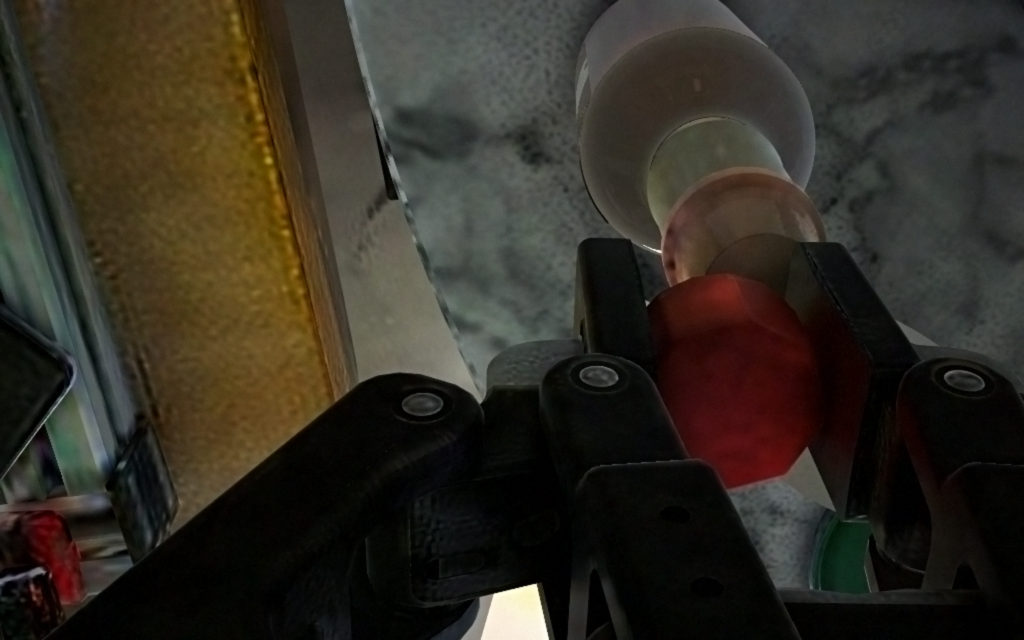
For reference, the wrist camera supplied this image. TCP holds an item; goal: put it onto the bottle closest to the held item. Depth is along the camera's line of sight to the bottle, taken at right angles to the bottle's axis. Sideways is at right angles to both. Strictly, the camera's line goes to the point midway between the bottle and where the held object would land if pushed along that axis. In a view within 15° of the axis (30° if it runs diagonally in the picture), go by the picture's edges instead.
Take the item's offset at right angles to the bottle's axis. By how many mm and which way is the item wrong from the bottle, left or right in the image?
9.6 mm left
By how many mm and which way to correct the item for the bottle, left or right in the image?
9.6 mm right
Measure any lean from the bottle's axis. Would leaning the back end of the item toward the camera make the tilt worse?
No
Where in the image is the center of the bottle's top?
[763, 292]
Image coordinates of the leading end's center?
[712, 355]
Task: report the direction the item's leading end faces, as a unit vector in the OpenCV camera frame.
[-0.01, -0.46, 0.89]
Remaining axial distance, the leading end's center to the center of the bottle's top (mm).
15.0 mm
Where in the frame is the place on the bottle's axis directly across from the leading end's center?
[781, 332]
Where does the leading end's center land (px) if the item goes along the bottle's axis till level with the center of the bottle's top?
[700, 314]
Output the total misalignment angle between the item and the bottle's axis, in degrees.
6
